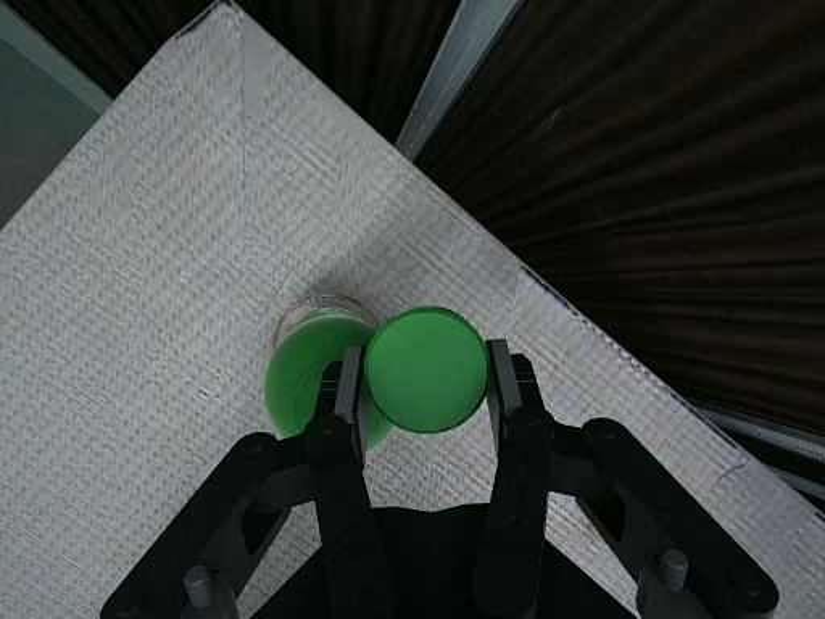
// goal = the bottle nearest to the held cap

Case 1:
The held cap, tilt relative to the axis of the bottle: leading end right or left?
Right
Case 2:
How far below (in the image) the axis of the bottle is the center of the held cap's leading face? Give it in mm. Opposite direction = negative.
-19.9
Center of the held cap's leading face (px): (427, 364)
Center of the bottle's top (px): (338, 409)
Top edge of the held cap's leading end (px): (427, 305)
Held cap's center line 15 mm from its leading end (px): (427, 370)
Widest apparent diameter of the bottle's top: 89 px
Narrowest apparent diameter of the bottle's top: 86 px
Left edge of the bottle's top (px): (293, 411)
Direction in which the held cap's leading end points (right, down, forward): [0.02, -0.05, 1.00]
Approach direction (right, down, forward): [-0.14, -0.04, 0.99]
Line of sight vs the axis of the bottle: 11.2 degrees
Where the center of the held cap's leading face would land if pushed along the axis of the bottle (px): (415, 355)
